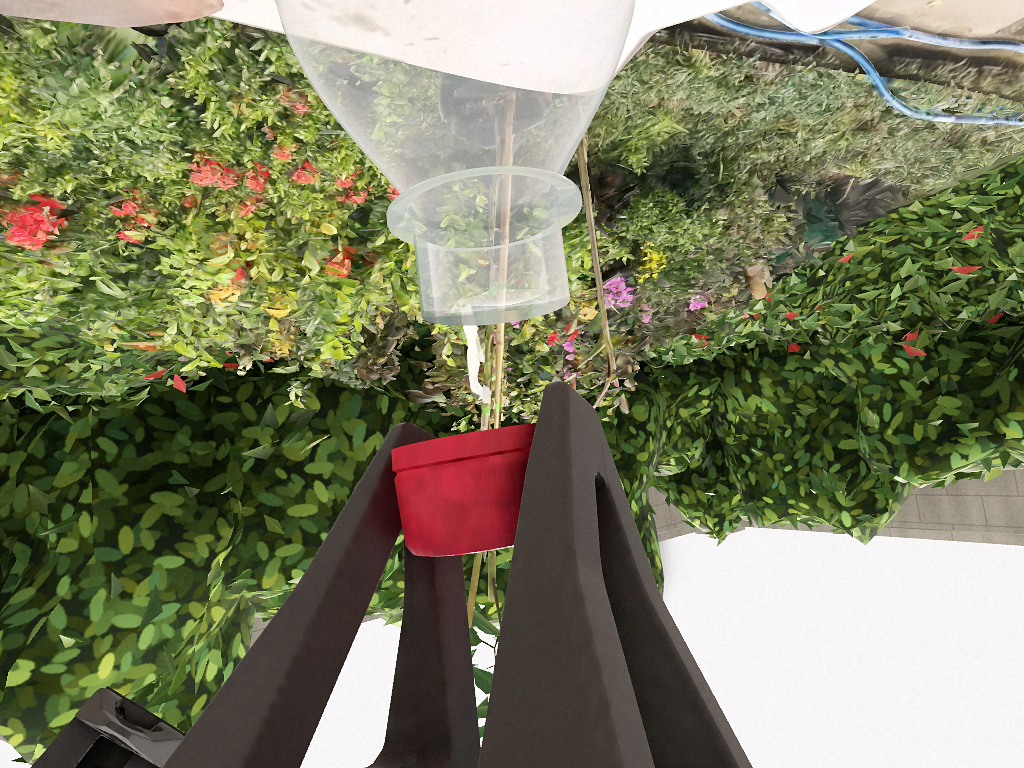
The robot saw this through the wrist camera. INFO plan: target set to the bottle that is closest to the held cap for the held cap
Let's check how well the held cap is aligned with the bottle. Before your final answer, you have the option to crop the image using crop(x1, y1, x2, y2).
crop(220, 190, 600, 570)
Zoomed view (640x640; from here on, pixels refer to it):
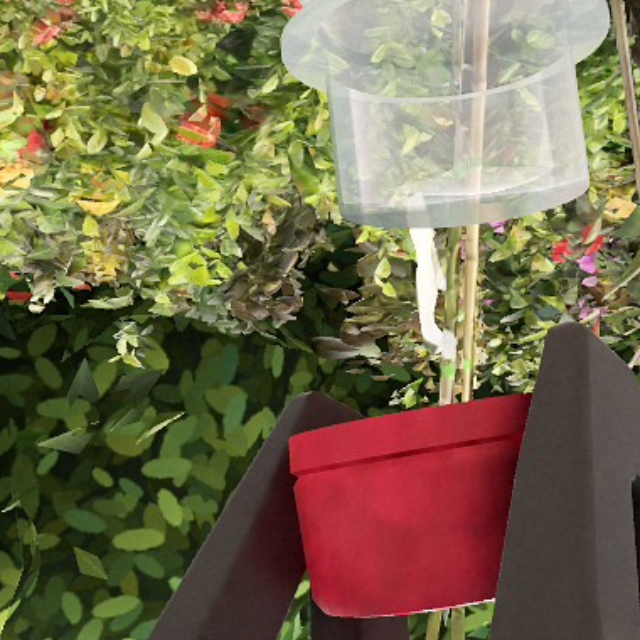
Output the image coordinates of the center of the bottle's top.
[465, 200]
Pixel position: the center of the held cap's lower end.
[440, 414]
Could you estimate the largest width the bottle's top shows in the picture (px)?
253 px
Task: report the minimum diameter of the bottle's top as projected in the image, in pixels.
56 px
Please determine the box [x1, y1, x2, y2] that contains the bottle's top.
[339, 165, 589, 229]
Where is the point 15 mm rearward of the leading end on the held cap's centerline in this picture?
[462, 557]
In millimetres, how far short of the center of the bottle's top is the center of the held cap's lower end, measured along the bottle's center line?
20.7 mm
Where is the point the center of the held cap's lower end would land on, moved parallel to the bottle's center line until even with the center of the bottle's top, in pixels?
[418, 222]
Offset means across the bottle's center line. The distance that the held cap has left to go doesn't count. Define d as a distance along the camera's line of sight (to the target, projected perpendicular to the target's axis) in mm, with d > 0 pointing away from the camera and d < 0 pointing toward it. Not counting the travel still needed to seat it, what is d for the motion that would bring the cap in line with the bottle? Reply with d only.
-8.2
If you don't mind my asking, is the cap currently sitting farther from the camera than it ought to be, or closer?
farther
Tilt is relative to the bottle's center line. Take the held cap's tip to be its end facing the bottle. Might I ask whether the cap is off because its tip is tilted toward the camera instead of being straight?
No
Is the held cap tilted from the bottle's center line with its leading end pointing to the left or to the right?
Left
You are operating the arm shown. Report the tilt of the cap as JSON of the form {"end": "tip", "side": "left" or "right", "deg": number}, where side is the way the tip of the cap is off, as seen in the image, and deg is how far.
{"end": "tip", "side": "left", "deg": 3}
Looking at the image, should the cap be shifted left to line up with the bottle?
No
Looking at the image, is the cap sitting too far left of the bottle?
Yes
